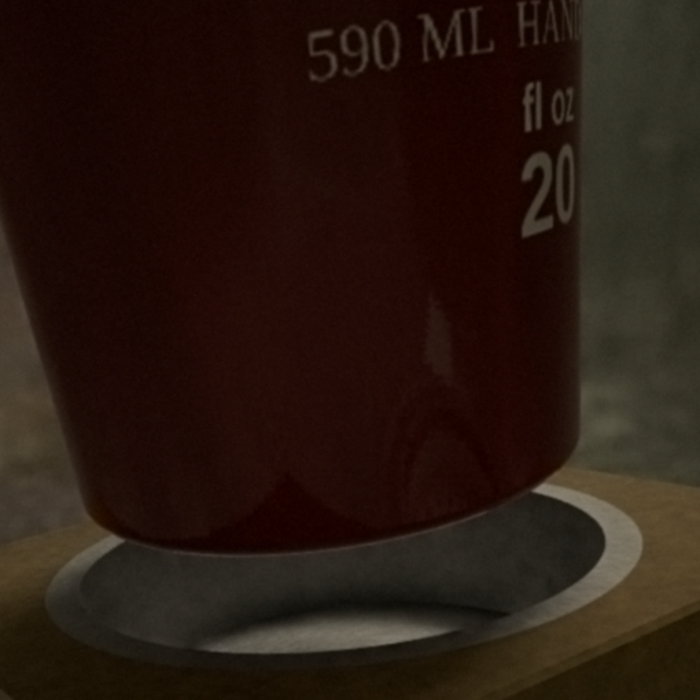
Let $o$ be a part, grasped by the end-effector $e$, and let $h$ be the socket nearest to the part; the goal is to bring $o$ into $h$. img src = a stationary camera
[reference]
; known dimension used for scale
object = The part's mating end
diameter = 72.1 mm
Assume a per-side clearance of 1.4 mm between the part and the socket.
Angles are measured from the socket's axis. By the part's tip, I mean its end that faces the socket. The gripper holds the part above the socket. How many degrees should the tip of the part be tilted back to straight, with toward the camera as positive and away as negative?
+4°
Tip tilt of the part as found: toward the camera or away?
As found, the tip is tilted 4° away from the camera.
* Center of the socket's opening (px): (335, 549)
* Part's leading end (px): (326, 464)
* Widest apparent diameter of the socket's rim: 528 px
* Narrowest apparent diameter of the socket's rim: 164 px
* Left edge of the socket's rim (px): (83, 576)
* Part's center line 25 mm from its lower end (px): (301, 289)
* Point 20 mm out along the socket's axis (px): (320, 414)
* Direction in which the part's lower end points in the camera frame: [0.16, 0.93, 0.33]
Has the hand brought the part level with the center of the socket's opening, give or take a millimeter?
No
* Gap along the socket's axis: 13 mm
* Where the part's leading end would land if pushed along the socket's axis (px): (336, 549)
